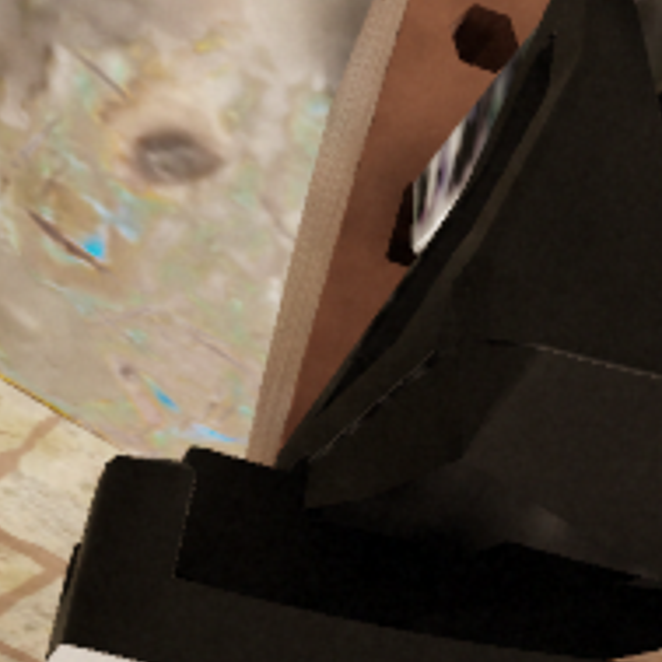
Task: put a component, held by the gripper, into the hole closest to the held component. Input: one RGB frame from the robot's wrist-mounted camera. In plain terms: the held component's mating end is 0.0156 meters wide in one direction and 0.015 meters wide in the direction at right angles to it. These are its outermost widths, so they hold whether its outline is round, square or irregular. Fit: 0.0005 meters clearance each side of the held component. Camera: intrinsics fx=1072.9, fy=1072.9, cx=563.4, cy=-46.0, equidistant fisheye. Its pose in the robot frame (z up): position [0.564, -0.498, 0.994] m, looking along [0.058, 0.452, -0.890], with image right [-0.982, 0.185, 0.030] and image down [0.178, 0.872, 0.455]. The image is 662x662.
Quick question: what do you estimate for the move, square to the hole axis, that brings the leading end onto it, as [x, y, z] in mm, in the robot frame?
[1.4, -0.2, 1.1]

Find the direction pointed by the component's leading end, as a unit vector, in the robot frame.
[0.57, 0.74, -0.36]

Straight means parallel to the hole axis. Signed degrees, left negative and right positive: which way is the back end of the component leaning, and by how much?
+4°

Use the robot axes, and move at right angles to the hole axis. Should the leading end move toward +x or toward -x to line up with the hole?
+x

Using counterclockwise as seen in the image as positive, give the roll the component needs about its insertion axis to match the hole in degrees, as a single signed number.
-11

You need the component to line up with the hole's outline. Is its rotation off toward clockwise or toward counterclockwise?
It's off toward counterclockwise.

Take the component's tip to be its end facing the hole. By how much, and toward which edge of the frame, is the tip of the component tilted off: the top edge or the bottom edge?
10° toward the bottom edge

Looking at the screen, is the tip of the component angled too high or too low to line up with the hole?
Too low
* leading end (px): [448, 223]
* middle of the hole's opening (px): [435, 232]
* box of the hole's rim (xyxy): [385, 179, 483, 285]
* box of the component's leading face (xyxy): [410, 181, 485, 265]
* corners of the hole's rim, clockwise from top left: [406, 179], [483, 205], [465, 285], [385, 259]
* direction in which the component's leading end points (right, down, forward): [-0.43, 0.59, 0.69]
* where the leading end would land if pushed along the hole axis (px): [443, 228]
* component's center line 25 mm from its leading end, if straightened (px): [489, 187]
